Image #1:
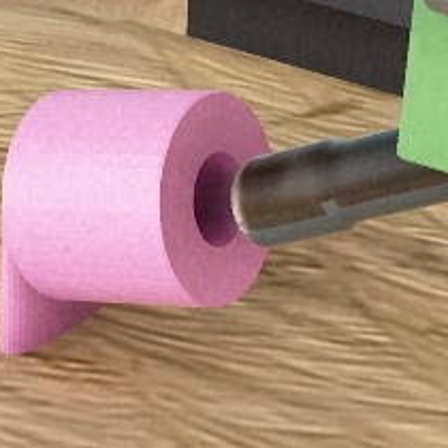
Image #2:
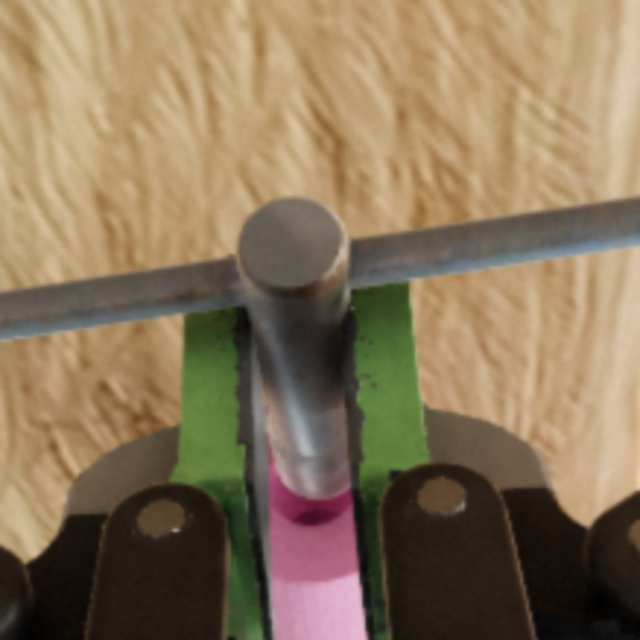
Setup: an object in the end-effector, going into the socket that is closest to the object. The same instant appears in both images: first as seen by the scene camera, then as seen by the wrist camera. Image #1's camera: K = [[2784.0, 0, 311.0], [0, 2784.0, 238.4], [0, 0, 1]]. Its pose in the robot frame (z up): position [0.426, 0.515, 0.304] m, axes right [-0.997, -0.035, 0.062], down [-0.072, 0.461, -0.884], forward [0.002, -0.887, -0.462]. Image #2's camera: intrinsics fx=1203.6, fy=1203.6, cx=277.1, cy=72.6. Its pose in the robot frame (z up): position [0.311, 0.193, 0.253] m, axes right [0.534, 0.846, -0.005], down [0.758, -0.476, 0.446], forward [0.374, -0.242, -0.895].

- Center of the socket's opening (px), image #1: [219, 199]
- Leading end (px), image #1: [257, 204]
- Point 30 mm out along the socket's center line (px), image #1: [381, 204]
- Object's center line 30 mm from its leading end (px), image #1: [410, 167]
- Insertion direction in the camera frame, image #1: [-0.85, -0.03, 0.52]
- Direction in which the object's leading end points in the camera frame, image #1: [-0.79, 0.18, 0.59]
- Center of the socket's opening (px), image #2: [311, 482]
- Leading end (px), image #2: [318, 456]
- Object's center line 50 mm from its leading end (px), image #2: [302, 336]
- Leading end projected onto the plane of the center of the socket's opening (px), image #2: [321, 482]
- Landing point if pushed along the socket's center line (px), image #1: [214, 202]
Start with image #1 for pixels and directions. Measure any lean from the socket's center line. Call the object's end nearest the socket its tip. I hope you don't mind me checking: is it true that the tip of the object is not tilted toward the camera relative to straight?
Yes
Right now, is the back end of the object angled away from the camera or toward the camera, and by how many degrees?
Toward the camera, 6 degrees
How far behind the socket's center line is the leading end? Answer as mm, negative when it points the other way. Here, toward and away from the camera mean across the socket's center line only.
-2
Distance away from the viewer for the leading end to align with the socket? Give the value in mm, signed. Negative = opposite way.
2
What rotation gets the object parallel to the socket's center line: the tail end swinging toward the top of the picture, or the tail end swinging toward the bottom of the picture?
Down
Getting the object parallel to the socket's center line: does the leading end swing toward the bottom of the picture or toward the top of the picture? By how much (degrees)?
Up, 12 degrees
